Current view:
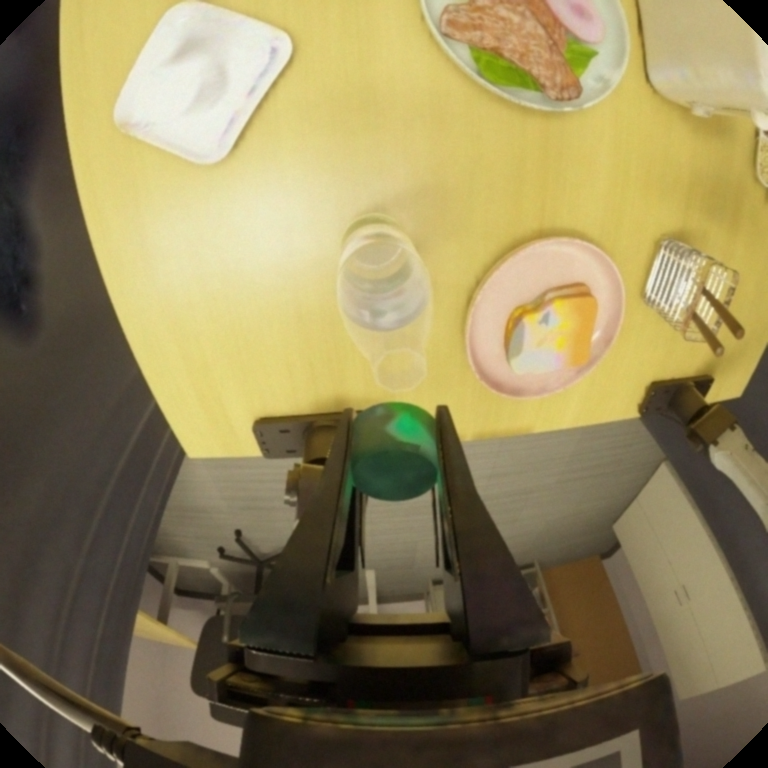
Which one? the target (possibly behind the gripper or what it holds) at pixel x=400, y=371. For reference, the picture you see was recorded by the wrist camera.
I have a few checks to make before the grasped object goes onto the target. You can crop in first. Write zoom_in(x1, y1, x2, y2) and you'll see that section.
zoom_in(300, 310, 520, 530)
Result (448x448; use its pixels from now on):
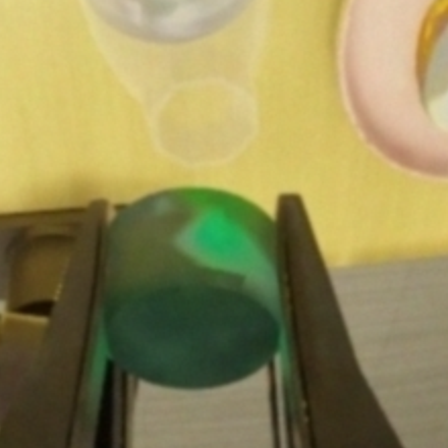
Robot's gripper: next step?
Tilt the grasped object's rear end 5° right, pivoting on its leading end. Shift the grasped object 6.4 mm right and 2.0 mm away from the camera. Then guide it straight on.
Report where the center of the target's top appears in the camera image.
(203, 124)
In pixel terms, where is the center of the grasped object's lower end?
(191, 256)
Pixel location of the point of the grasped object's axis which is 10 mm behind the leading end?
(192, 300)
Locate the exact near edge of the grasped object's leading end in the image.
(178, 186)
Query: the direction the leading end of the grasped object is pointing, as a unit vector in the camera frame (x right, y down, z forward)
[0.01, -0.61, 0.79]
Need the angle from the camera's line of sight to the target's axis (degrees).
37
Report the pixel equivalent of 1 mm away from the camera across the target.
3.7
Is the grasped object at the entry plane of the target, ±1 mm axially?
no
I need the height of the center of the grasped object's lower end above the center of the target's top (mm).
39.7
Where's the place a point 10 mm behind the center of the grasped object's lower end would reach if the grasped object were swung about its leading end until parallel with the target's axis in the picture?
(198, 300)
